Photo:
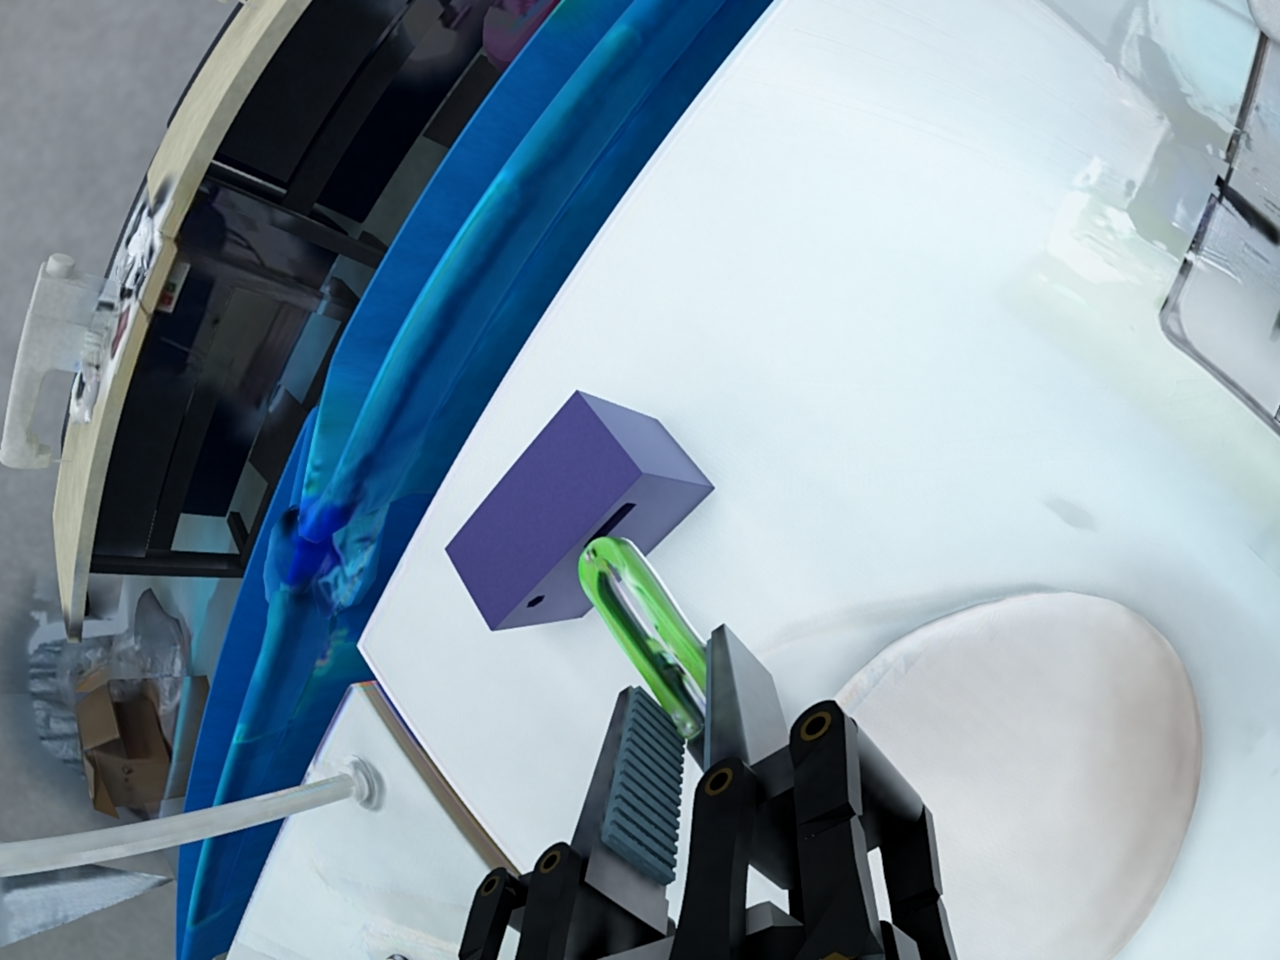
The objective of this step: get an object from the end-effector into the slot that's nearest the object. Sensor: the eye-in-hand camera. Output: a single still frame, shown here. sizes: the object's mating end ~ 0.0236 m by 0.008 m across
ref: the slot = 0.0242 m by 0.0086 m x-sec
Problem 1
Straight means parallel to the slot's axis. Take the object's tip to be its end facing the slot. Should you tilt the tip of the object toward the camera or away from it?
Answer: toward

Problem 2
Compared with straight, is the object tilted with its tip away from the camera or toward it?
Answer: It's tilted with its tip away from the camera.

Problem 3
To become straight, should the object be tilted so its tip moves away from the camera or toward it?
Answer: It should be tilted so its tip moves toward the camera.

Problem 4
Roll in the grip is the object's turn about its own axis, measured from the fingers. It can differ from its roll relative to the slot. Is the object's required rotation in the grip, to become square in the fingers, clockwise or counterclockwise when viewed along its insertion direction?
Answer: Clockwise

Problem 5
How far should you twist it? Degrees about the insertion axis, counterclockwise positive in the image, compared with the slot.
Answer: -4.2

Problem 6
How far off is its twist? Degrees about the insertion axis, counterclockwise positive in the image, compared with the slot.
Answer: +4.2

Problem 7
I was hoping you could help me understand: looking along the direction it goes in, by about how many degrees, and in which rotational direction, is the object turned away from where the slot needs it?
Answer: 4.2° counterclockwise

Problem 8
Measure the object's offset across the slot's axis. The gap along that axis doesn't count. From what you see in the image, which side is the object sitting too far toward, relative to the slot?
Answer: The left

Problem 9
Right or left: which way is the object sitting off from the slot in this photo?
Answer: left

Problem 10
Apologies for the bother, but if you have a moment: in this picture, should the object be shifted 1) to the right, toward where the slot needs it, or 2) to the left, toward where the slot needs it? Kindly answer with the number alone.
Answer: 1

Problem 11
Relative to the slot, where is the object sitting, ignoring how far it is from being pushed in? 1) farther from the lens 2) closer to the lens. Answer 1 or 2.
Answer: 2

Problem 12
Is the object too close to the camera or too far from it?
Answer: Too close
